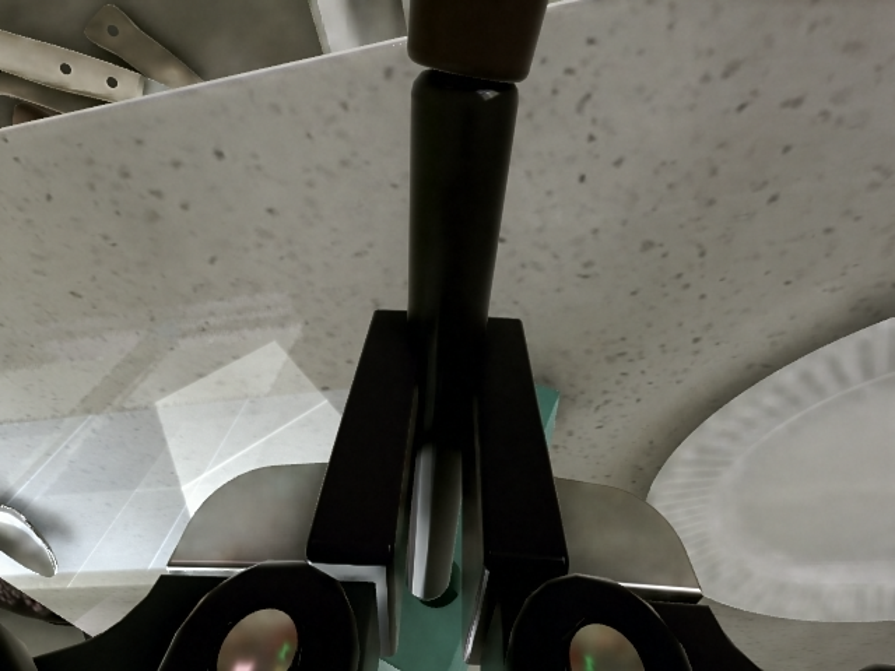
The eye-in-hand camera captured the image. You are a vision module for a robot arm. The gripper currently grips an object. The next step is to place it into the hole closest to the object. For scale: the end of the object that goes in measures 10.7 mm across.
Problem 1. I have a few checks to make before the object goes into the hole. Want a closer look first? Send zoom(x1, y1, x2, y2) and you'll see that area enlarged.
zoom(330, 451, 550, 671)
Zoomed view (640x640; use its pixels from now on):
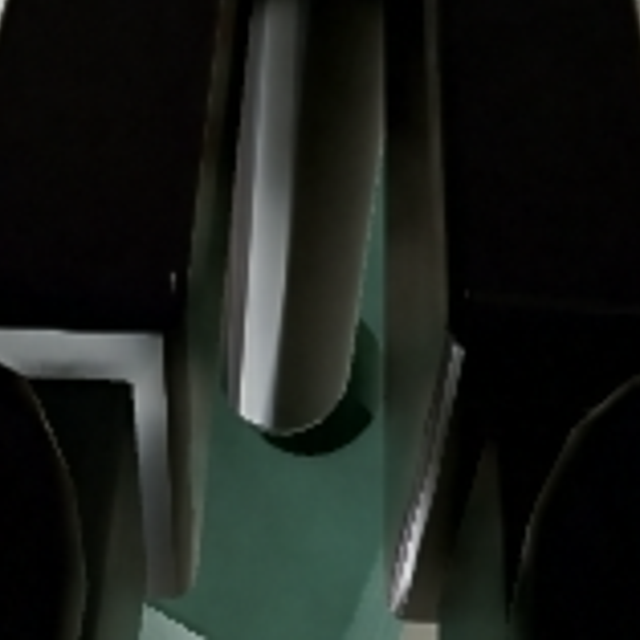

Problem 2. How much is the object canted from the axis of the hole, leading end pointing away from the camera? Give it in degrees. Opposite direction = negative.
1

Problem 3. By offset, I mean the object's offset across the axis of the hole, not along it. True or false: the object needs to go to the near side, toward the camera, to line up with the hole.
False

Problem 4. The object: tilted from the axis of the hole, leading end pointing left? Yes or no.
yes

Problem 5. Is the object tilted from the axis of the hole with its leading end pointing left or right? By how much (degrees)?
left, 4°

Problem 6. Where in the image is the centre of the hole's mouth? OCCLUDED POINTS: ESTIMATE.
(311, 374)

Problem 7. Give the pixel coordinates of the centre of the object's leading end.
(282, 370)

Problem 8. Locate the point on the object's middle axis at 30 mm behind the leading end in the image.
(297, 156)

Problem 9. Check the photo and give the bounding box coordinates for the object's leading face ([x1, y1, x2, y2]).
[217, 305, 347, 441]

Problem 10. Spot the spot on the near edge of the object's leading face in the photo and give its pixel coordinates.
(286, 441)

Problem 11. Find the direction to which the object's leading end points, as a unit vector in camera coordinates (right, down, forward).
[-0.06, 0.80, 0.60]
